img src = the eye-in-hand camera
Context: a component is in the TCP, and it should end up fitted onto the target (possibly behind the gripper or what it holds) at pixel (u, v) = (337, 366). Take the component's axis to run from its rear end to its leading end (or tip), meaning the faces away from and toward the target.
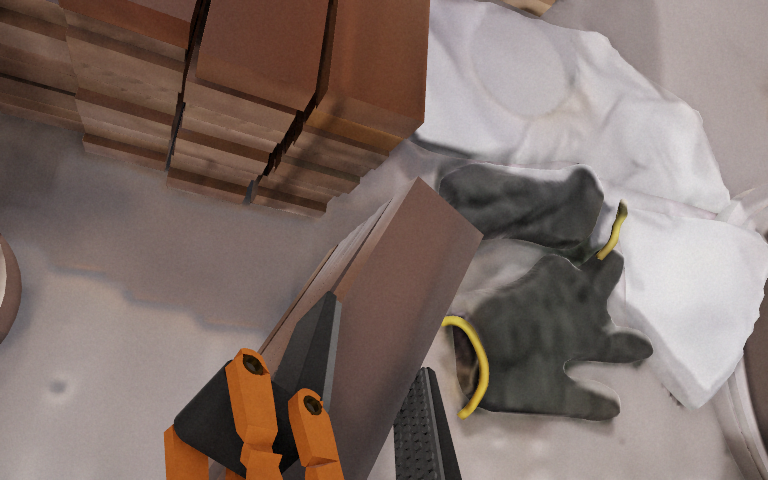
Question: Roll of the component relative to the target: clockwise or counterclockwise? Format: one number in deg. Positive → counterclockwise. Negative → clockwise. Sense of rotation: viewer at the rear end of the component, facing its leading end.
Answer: 1
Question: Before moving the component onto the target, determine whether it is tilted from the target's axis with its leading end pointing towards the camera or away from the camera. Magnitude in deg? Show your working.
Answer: If it were straight, the component would be seen about 20° from end-on
It's seen about 26° from end-on
Its rear end leans 26 - 20 = 6° away from the camera, so its leading end points towards the camera
Answer: 6 degrees towards
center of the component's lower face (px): [347, 365]
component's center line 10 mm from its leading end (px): [358, 364]
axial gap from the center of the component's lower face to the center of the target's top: 14.4 mm
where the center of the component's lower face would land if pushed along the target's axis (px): [336, 365]
